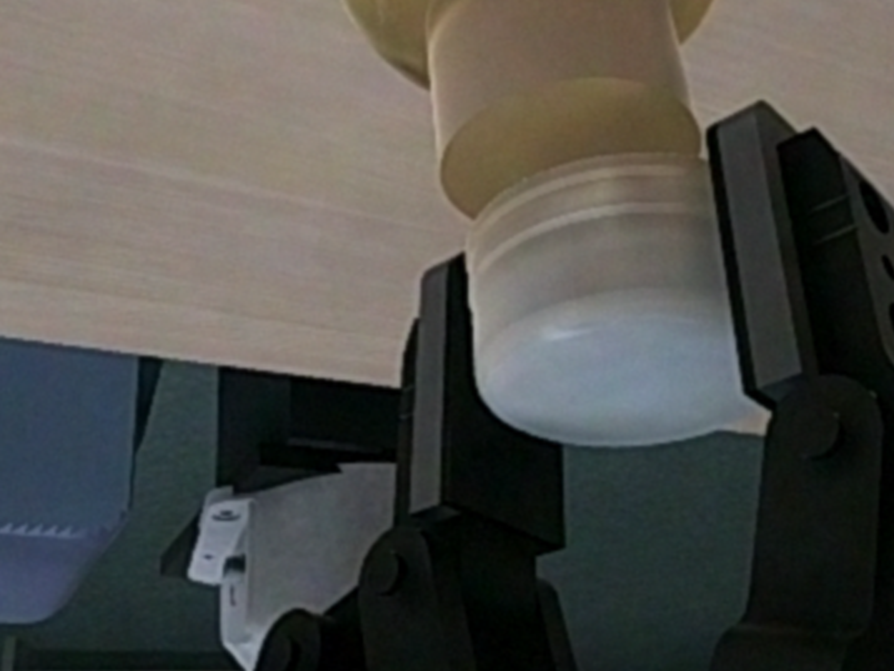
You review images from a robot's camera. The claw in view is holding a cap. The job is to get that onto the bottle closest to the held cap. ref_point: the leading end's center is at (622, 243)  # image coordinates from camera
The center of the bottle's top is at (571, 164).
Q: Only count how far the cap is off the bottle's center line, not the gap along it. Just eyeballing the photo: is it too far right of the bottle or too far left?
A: It's too far right.

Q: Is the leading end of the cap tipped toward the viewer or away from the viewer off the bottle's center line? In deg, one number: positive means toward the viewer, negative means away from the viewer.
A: 0

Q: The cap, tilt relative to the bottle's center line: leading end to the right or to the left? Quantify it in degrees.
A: Right, 4 deg

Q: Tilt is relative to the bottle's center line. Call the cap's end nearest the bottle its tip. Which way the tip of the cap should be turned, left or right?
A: It should be turned to the left.

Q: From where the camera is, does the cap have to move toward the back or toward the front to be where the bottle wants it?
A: front

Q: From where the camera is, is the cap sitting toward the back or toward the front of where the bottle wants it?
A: back
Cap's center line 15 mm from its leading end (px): (634, 347)
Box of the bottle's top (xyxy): [440, 77, 701, 236]
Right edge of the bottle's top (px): (702, 139)
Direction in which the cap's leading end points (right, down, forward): [-0.05, -0.85, 0.53]
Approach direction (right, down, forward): [-0.12, -0.84, 0.53]
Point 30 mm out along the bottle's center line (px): (605, 365)
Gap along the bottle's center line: 11 mm
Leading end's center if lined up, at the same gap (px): (583, 236)
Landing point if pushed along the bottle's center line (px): (608, 172)
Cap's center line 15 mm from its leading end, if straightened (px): (642, 345)
